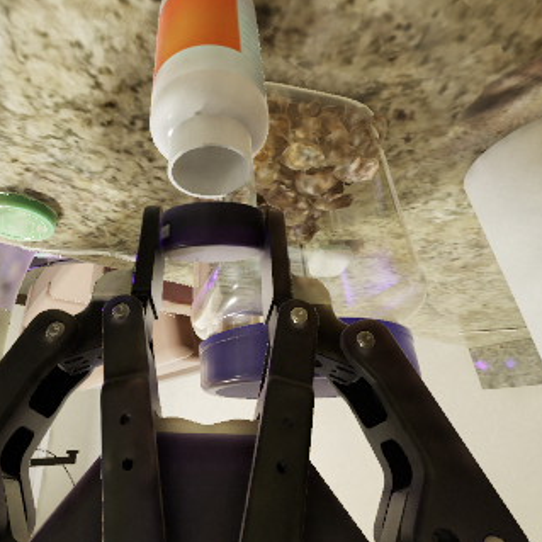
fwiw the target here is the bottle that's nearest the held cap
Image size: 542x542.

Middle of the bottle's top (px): (210, 173)
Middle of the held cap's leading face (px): (212, 216)
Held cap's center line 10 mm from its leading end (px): (212, 242)
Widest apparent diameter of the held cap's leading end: 104 px
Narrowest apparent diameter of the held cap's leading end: 29 px
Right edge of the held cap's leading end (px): (263, 215)
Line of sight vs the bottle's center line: 51°
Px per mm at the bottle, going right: 2.5
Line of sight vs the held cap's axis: 74°
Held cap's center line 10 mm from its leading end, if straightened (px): (212, 239)
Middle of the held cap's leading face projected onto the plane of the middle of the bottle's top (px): (211, 181)
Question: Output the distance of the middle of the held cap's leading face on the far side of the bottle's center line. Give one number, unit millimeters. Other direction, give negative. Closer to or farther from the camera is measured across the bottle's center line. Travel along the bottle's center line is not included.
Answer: 5.2
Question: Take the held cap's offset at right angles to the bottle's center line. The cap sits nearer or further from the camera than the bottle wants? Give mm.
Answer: Further, 5.2 mm.
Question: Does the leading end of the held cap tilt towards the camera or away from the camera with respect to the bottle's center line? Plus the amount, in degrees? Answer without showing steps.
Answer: 16° towards
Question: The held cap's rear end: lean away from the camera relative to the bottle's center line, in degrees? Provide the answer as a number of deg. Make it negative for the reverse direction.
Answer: 16
